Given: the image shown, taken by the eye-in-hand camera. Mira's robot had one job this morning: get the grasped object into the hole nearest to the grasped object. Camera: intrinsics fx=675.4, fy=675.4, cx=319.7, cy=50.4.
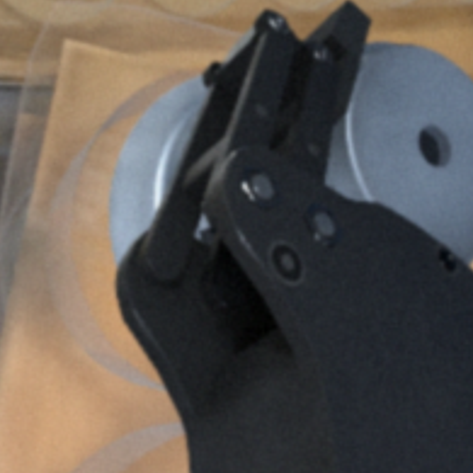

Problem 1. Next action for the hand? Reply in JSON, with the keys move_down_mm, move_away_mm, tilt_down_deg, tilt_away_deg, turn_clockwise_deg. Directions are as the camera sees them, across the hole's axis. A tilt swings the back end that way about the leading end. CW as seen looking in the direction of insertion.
{"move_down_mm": 0.3, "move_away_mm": -4.5, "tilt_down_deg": 0, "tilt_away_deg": -1, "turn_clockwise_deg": 0}

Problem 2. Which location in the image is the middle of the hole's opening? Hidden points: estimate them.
[239, 218]

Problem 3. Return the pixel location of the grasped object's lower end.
[253, 212]

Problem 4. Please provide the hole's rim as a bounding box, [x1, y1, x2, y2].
[71, 65, 371, 402]

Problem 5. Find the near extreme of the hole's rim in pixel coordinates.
[76, 278]

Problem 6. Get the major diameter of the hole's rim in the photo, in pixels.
339

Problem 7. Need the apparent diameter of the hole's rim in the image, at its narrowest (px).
297

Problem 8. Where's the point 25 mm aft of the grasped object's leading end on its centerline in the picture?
[296, 196]

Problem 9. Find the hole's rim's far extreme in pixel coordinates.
[359, 174]

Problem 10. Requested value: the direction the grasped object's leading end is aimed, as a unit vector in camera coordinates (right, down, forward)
[-0.56, 0.36, 0.75]

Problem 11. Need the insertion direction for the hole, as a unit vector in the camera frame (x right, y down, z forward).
[-0.55, 0.36, 0.76]

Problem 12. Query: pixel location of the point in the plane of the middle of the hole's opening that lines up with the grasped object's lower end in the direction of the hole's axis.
[251, 213]

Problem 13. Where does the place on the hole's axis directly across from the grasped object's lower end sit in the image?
[242, 217]
